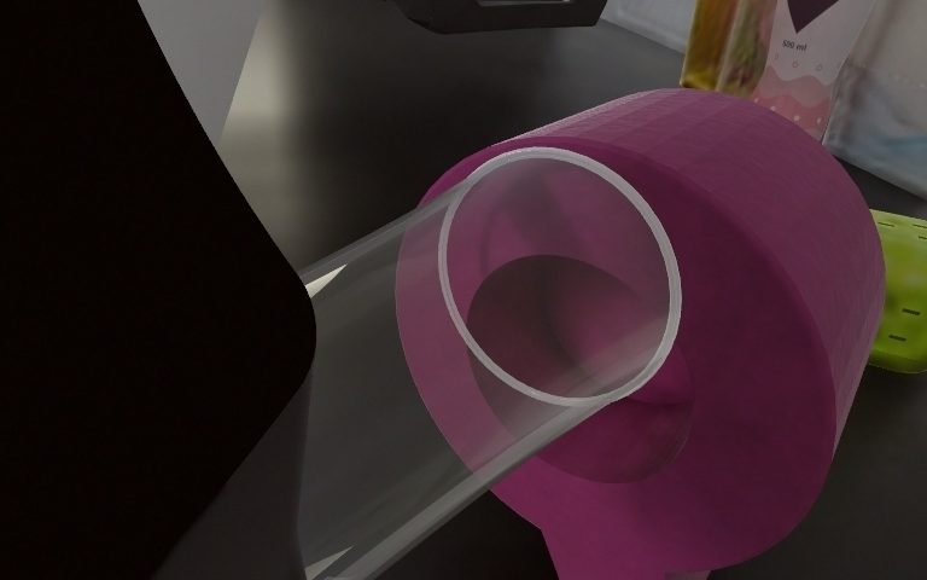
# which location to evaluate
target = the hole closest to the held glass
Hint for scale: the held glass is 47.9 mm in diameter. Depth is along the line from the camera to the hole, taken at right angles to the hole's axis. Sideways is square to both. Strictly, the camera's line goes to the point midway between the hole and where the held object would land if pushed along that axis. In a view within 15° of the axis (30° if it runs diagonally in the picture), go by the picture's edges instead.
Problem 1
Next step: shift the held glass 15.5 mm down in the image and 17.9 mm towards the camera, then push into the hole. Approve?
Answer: No. That move goes the wrong way. Swing the held glass's rear end 5 deg away from the camera, pivoting on its leading end. Move the held glass 15.5 mm down in the image and 17.9 mm away from the camera. Then guide it straight in.
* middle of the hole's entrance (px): [566, 374]
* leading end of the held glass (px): [547, 282]
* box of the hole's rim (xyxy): [465, 254, 693, 483]
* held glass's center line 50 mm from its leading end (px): [345, 410]
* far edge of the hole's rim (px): [500, 422]
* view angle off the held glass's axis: 34 deg
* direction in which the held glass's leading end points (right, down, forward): [0.58, -0.31, 0.75]
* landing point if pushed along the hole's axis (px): [568, 267]
